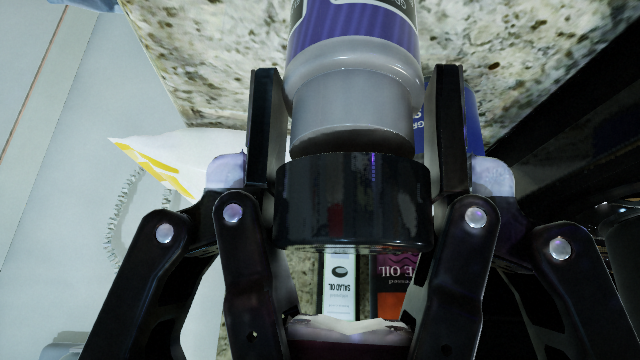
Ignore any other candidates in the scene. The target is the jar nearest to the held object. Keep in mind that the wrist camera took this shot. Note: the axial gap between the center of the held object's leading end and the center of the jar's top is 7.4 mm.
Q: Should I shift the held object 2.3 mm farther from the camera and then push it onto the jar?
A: Not yet. Swing the held object's rear end 7.6° closer to the camera, pivoting on its leading end. Then make that move, and slide it straight on.
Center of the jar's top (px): (351, 157)
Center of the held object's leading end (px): (351, 176)
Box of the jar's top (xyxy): [288, 124, 415, 181]
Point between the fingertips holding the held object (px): (353, 76)
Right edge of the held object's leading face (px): (428, 176)
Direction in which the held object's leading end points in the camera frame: [0.02, -0.97, 0.25]
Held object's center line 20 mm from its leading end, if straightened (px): (351, 243)
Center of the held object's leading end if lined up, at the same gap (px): (350, 179)
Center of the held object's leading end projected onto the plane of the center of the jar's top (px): (351, 154)
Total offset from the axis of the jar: 2.3 mm
